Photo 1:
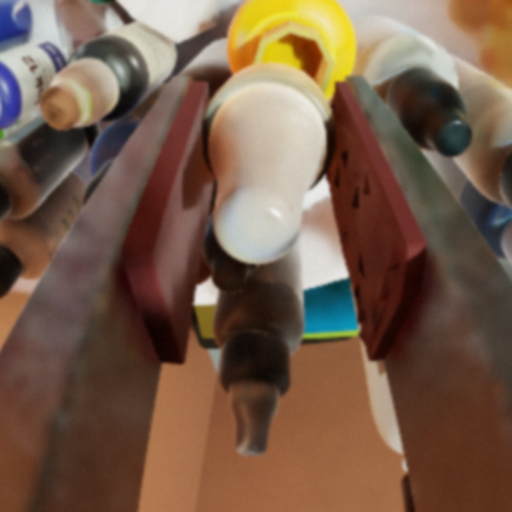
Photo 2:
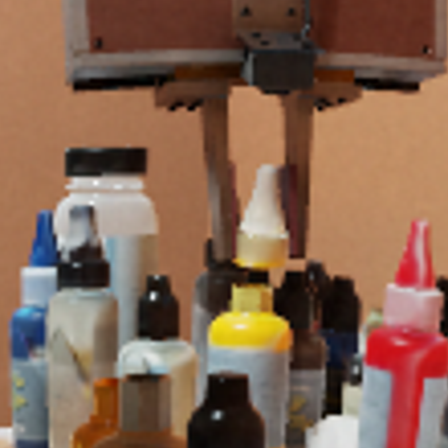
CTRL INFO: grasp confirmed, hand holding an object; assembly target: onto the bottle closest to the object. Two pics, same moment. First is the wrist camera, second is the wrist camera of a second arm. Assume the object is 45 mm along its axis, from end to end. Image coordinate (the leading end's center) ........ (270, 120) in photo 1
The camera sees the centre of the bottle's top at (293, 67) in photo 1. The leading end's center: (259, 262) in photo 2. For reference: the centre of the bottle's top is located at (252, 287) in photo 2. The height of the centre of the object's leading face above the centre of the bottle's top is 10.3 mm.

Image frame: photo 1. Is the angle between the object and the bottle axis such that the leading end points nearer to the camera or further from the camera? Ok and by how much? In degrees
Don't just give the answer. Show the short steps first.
Leading end at (270, 120)
30 mm back along its center line: (263, 170)
If it were straight, that would be at (261, 205)
The difference has a component of 33.3 px nearer to the camera
At about 6.86 px/mm, that's 33.3 / 6.86 = 4.9 mm
Its tail end leans asin(4.9 / 30) = 9° that way, so its leading end points further from the camera
Answer: Further, 9 degrees

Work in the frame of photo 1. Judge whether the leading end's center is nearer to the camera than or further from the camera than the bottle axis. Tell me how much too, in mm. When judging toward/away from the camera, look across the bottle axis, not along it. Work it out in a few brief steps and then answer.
Photo 1: leading end at (270, 120), bottle at (293, 67)
Photo 2: leading end at (259, 262), bottle at (252, 287)
Let g be the gap along the axis, d the offset away from photo 1's camera, and s the offset to the right in photo 1
s ≈ -4.2 mm
In photo 1 it looks 10.0 mm out along the axis: 0.23 g + 0.97 d + 0.1 s = 10.0
In photo 2 it looks 11.3 mm out along the axis: 0.99 g + 0.11 d - 0.02 s = 11.3
Solving: g = 10.4 mm, d = 8.3 mm
Answer: Further, 8.3 mm
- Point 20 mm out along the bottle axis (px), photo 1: (295, 95)
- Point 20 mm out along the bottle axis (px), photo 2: (255, 243)
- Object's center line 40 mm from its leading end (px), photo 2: (267, 177)
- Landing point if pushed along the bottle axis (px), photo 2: (258, 285)
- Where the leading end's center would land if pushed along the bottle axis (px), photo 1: (272, 103)
